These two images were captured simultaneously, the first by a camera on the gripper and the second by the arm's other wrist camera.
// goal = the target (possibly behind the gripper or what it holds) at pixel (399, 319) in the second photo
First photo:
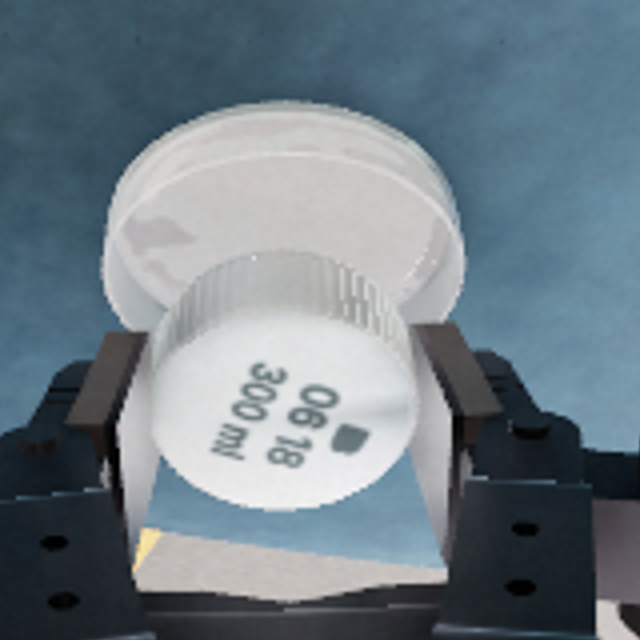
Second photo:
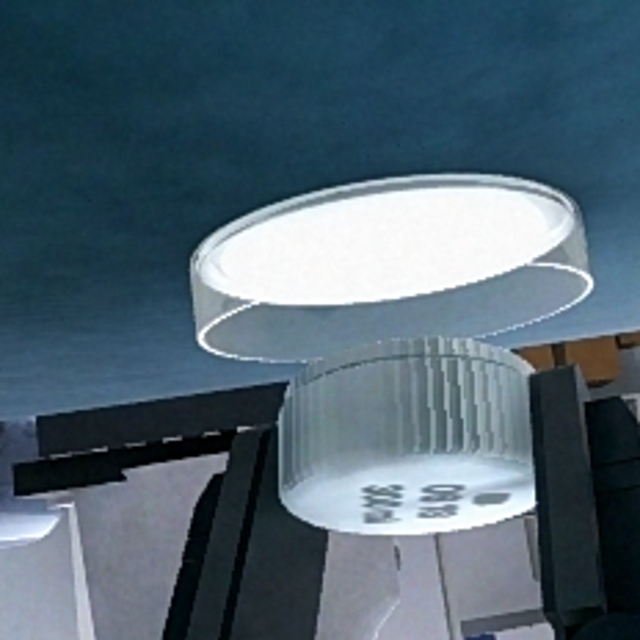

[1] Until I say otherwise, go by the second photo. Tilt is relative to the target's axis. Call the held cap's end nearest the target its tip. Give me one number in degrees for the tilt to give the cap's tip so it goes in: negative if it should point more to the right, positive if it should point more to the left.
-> +4°

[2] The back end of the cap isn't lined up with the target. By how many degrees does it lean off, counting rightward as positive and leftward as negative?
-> -4°

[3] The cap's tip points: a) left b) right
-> b

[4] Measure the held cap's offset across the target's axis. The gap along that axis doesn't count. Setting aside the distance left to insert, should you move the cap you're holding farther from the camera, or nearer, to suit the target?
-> Nearer

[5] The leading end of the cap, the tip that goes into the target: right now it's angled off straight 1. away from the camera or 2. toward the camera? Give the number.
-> 1

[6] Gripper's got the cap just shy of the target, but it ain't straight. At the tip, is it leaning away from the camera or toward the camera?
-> Away
